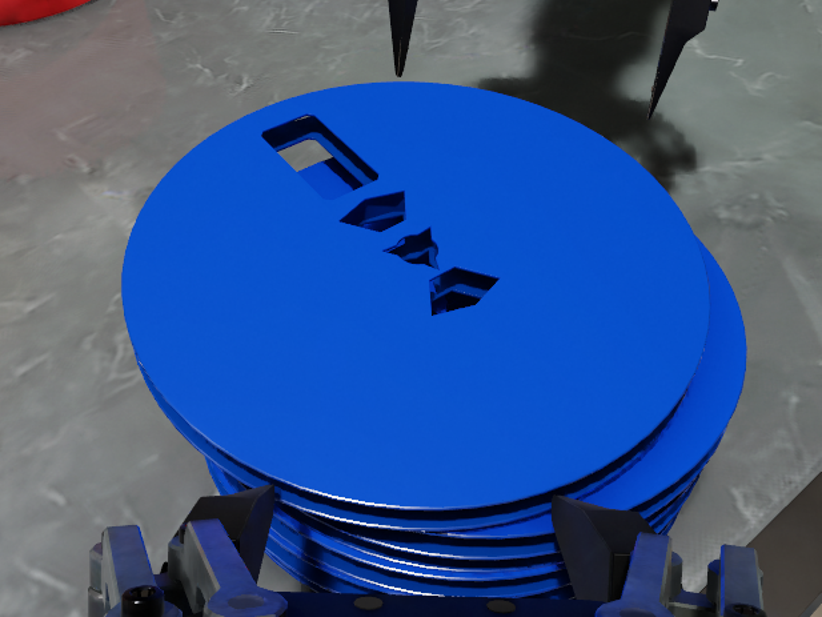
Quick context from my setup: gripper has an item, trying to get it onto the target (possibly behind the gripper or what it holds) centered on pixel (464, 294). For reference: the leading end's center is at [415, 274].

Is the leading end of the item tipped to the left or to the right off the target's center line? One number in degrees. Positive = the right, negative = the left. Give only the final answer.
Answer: -1
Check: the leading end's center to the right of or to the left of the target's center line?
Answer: left
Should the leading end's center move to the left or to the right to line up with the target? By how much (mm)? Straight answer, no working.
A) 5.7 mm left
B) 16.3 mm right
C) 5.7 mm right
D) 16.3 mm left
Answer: B
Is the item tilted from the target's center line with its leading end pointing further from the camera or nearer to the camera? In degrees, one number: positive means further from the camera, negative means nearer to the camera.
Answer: 4
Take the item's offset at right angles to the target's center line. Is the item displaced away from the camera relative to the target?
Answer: No
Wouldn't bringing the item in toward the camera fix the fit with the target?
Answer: No
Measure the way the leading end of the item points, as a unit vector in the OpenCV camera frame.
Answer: [-0.03, 0.67, 0.74]
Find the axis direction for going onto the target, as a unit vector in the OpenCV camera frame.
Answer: [-0.02, 0.72, 0.70]
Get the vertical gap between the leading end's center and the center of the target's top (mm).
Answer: 8.7
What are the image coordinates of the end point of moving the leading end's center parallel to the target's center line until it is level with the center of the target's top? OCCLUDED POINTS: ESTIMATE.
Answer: [414, 294]
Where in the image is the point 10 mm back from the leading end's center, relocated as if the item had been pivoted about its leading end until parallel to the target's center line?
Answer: [416, 251]
